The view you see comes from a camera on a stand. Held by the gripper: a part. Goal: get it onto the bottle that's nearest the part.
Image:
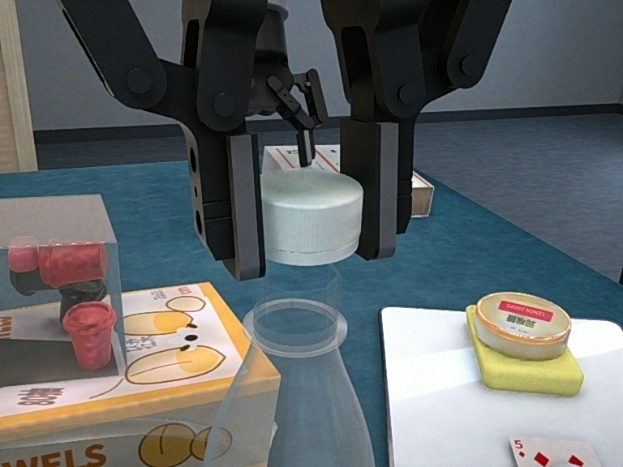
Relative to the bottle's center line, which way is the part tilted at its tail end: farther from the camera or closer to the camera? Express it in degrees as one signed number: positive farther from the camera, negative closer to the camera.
-1
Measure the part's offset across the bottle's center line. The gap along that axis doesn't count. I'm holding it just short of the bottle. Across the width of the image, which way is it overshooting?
To the right.
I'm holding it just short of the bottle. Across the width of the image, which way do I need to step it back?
To the left.
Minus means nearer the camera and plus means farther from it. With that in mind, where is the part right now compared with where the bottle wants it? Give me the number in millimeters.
-3 mm
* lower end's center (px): [303, 241]
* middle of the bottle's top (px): [297, 272]
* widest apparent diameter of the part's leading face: 110 px
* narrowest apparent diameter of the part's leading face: 46 px
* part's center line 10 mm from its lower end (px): [303, 207]
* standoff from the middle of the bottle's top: 11 mm
